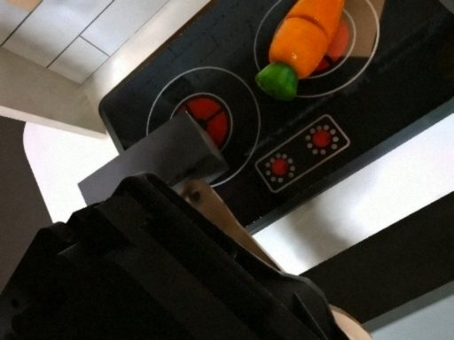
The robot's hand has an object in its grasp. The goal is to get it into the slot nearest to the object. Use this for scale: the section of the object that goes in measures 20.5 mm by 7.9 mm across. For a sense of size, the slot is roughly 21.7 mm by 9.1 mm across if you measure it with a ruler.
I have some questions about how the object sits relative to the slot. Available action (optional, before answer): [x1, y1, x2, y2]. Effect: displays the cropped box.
[110, 140, 250, 280]
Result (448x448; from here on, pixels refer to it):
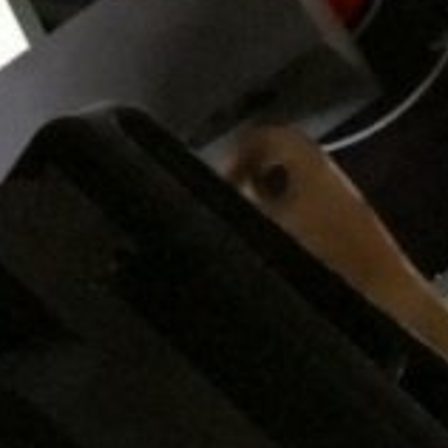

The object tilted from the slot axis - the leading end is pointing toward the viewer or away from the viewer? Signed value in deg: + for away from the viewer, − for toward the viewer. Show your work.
If it were straight, the object would be seen about 74° from end-on
It's seen about 73° from end-on
Its back end leans 74 - 73 = 1° toward the viewer, so its leading end points away from the viewer
=> 1

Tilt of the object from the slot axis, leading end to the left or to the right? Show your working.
Leading end at (242, 142)
30 mm back along its center line: (345, 257)
If it were straight, that would be at (318, 277)
The difference has a component of 33.1 px to the right
At about 5.44 px/mm, that's 33.1 / 5.44 = 6.1 mm
Its back end leans asin(6.1 / 30) = 12° that way, so its leading end points to the left
=> left
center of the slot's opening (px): (229, 121)
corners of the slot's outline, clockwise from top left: (174, 149), (267, 87), (282, 95), (194, 153)
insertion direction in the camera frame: [-0.52, -0.82, 0.24]
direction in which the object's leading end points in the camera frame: [-0.68, -0.70, 0.22]
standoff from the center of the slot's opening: 5.1 mm
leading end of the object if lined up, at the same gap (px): (242, 143)
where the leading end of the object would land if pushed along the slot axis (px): (229, 120)
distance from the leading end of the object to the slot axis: 0.5 mm
